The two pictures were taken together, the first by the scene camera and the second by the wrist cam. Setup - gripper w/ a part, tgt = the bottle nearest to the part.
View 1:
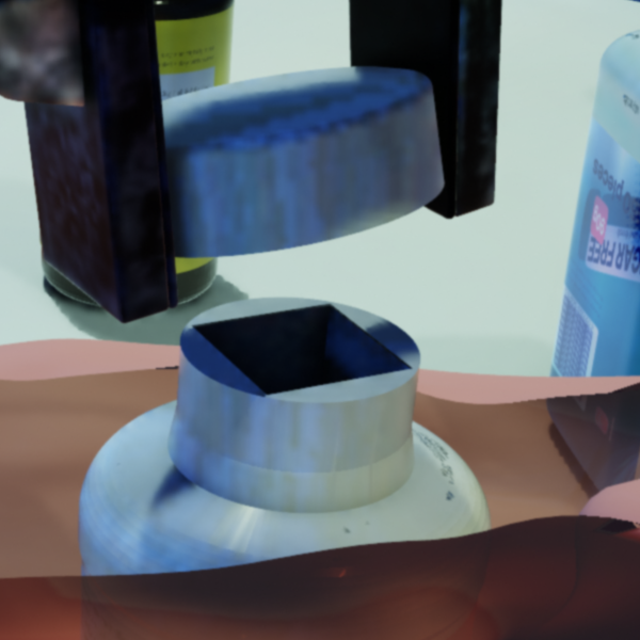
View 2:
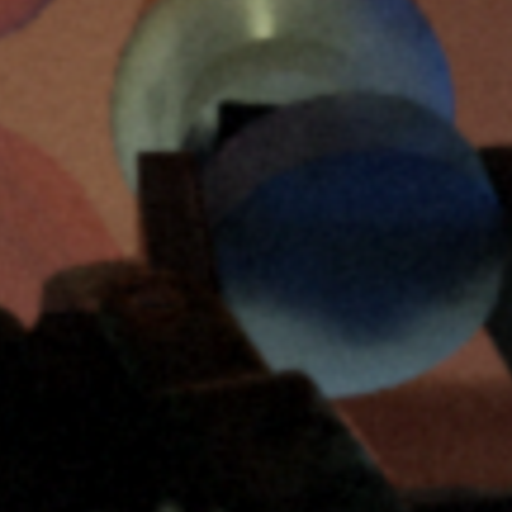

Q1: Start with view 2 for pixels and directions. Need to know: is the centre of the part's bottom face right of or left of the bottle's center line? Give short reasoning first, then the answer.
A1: Leading end at [337, 222], bottle at [285, 175]
Gap along the axis ≈ 20.7 mm
Pushed straight on, it lands at [329, 163]
Its miss has a component of 44.9 px right
Scale that way ≈ 6.97 px/mm
Offset = 44.9 / 6.97 = 6.4 mm
Answer: Right
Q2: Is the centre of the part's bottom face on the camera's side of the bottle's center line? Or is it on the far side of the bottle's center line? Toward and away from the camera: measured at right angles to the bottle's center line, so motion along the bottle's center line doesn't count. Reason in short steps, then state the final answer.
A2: View 2: leading end at [337, 222], bottle at [285, 175]
View 1: leading end at [279, 206], bottle at [300, 346]
Let g be the gap along the axis, d the offset away from view 2's camera, and s the offset to the right in view 2
s ≈ 6.4 mm
In view 2 it looks 6.5 mm out along the axis: 0.38 g + 0.93 d - 0.04 s = 6.5
In view 1 it looks 16.4 mm out along the axis: 0.9 g + 0.32 d - 0.3 s = 16.4
Solving: g = 20.8 mm, d = -1.2 mm
Answer: Camera's side
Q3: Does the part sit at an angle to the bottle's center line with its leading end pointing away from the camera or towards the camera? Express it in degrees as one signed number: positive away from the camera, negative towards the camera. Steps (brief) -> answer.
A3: If it were straight, the part would be seen about 24° from end-on
It's seen about 39° from end-on
Its back end leans 39 - 24 = 15° away from the camera, so its leading end points towards the camera
Answer: -15
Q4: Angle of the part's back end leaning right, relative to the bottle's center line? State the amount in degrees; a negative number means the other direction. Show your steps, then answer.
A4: Leading end at [337, 222]
10 mm back along its center line: [351, 272]
If it were straight, that would be at [342, 256]
The difference has a component of 7.8 px right
At about 8.22 px/mm, that's 7.8 / 8.22 = 0.9 mm
Its back end leans asin(0.9 / 10) = 5° that way, so its leading end points left
Answer: 5
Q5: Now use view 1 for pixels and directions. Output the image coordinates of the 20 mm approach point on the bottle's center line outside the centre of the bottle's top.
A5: [313, 198]
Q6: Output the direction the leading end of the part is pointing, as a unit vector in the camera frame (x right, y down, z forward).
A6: [0.17, 0.91, 0.39]
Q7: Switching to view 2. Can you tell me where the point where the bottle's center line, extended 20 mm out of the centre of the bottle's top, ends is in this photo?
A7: [288, 233]
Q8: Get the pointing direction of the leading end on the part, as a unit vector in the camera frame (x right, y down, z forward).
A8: [0.01, -0.48, 0.88]
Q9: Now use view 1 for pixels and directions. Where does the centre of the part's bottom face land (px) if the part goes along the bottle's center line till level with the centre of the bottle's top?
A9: [267, 361]
